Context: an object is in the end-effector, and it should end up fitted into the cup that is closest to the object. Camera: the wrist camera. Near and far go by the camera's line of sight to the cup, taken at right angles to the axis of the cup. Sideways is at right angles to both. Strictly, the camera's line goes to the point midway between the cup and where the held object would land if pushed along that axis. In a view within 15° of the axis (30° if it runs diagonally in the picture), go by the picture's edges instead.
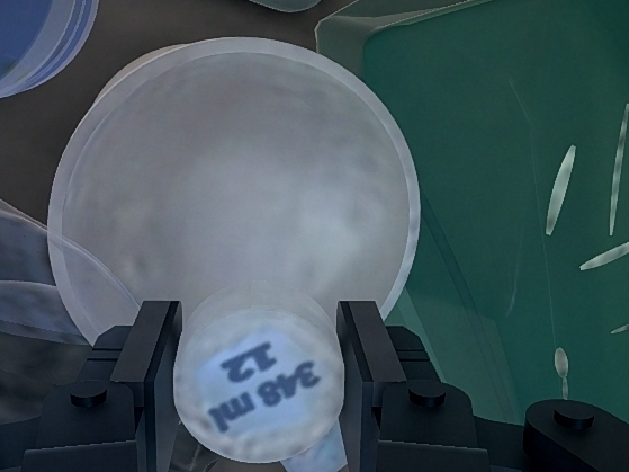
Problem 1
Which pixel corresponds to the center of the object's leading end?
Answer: [259, 354]
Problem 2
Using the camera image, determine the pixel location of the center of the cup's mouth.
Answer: [243, 230]
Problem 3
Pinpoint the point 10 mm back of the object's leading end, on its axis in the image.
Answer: [259, 380]
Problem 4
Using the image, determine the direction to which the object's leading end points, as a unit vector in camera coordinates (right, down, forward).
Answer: [-0.03, -0.27, 0.96]
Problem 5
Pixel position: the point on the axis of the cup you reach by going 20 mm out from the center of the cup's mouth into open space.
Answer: [264, 262]
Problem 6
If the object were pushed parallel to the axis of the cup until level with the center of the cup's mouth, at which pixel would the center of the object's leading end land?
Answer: [245, 327]
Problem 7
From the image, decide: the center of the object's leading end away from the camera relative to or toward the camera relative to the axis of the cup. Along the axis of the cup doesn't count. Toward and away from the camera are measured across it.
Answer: Away
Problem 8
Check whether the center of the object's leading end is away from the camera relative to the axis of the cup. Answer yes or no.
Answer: Yes
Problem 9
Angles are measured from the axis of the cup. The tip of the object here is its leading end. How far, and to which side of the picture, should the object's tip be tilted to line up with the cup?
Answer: 11° to the left
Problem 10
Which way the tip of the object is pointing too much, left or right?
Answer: It points too much to the right.
